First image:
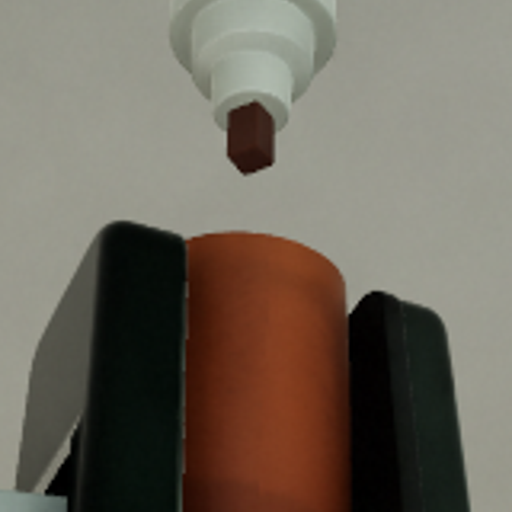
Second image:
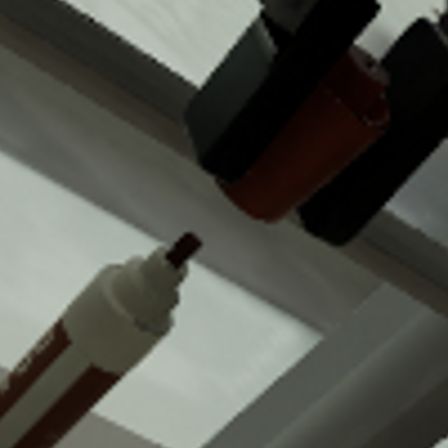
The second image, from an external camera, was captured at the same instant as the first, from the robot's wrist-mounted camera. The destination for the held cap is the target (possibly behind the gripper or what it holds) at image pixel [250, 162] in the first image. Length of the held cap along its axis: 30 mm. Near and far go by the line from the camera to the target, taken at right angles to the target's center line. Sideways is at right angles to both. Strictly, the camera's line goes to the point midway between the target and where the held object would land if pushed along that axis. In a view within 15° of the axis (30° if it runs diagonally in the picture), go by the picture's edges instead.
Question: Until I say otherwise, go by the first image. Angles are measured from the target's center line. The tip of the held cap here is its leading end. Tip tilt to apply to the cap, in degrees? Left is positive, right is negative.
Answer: +2°

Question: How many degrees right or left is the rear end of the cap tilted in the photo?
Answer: 2° left.

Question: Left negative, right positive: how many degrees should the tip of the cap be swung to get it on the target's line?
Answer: -2°

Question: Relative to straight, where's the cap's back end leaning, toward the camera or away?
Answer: It's leaning away from the camera.

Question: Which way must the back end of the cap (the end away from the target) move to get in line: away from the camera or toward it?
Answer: Toward it

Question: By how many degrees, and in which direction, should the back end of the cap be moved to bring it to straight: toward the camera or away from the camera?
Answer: 5°, toward the camera
